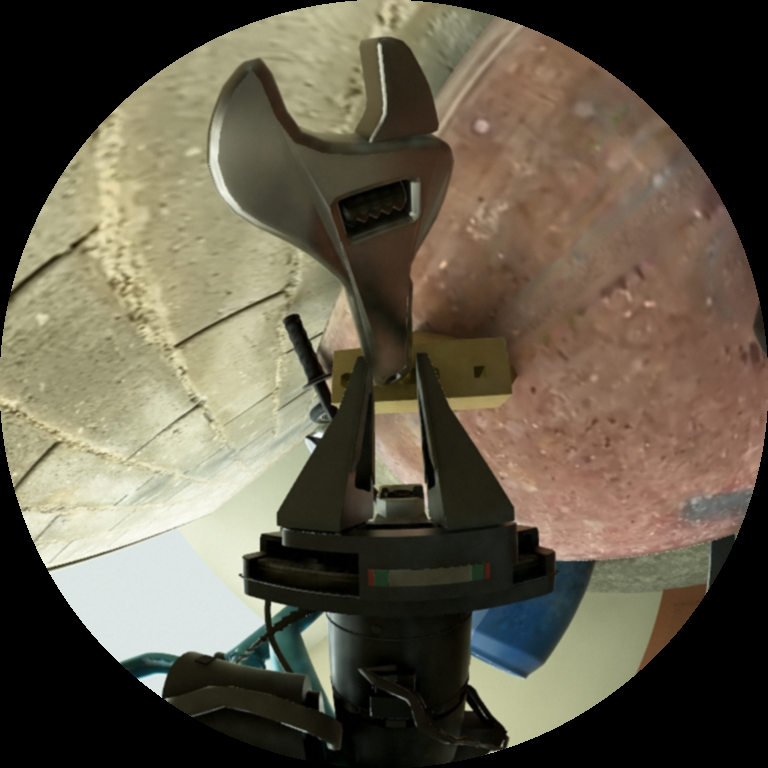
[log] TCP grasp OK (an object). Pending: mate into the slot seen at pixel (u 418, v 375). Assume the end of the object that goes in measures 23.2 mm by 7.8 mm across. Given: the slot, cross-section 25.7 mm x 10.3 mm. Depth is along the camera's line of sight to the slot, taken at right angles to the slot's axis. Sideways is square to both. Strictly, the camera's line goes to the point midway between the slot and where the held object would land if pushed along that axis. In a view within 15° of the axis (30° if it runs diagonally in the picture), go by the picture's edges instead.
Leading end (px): (393, 379)
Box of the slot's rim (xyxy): [397, 366, 439, 384]
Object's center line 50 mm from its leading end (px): (388, 344)
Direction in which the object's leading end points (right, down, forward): [0.08, 0.28, 0.96]
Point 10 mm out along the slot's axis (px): (416, 370)
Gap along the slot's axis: 1.1 mm
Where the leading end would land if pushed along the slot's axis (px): (393, 379)
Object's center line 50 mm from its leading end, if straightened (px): (372, 347)
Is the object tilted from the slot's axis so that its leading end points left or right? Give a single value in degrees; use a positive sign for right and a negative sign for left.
-8
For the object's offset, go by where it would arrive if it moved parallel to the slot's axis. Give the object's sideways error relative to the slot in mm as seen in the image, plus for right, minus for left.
-14.8 mm
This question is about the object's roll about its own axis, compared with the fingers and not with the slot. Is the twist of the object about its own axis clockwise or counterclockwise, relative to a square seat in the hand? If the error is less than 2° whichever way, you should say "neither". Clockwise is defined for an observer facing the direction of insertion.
Counterclockwise
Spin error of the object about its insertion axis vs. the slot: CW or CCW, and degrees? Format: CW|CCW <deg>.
CCW 25
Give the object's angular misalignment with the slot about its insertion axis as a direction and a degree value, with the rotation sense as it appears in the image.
anticlockwise 25 deg
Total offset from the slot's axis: 15.5 mm
